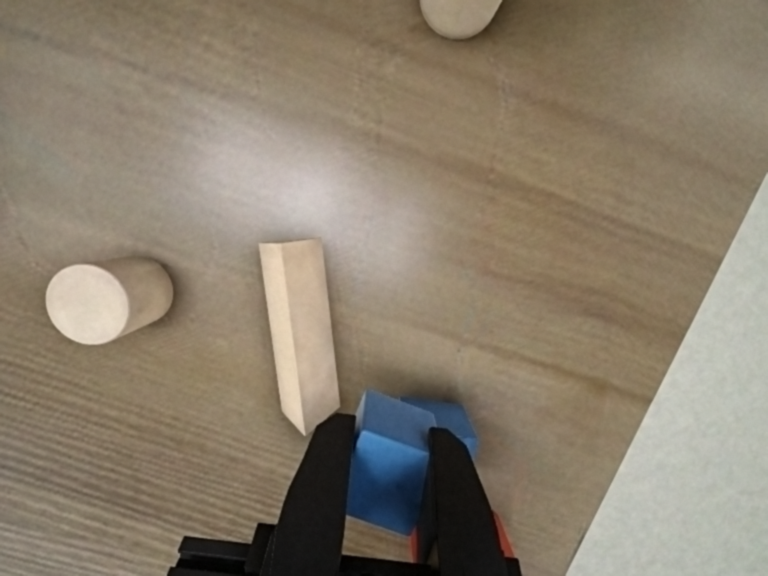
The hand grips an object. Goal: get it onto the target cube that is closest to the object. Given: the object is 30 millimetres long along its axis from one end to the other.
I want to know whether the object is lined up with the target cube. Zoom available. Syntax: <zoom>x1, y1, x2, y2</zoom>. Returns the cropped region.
<zoom>220, 226, 570, 576</zoom>
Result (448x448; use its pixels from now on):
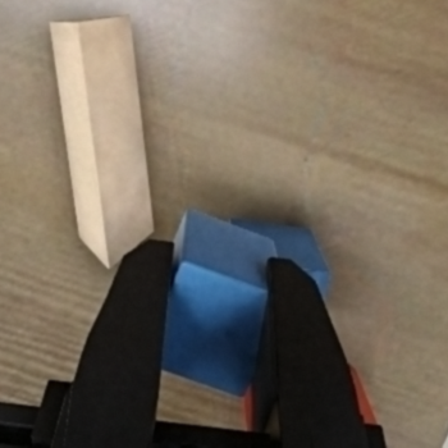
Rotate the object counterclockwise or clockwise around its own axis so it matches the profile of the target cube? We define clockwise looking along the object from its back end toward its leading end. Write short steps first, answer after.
Across its leading end, its midline runs from [169, 249] to [255, 281]
Matched to the target cube, that would run from [166, 258] to [258, 271]
So it's rolled about 13° clockwise
Answer: Counterclockwise
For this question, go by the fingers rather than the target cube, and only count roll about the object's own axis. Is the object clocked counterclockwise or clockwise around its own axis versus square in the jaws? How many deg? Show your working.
Across its leading end, its midline runs from [169, 249] to [255, 281]
Square in the fingers, that would run from [166, 259] to [258, 270]
So it's rolled about 14° clockwise
Answer: 14° clockwise
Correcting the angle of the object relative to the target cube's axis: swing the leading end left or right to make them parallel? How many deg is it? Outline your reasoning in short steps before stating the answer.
Leading end at [212, 265]
20 mm back along its center line: [213, 306]
If it were straight, that would be at [214, 307]
The difference has a component of 0.7 px left
At about 3.94 px/mm, that's 0.7 / 3.94 = 0.2 mm
Its back end leans asin(0.2 / 20) = 1° that way, so its leading end points right
Answer: 1° left
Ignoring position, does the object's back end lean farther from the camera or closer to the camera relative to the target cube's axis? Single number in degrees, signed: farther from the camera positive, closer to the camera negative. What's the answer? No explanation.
0
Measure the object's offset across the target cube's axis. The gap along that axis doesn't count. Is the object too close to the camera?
Yes.
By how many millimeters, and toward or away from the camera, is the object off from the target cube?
18.0 mm toward the camera.
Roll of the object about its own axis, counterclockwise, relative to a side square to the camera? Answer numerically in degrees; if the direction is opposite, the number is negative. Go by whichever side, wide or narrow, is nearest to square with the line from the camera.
-23
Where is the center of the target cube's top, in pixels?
[274, 311]
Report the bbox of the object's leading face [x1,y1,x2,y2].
[152, 206, 274, 321]
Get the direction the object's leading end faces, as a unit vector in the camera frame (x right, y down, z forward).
[0.00, -0.17, 0.99]
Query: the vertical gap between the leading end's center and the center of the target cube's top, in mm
0.8
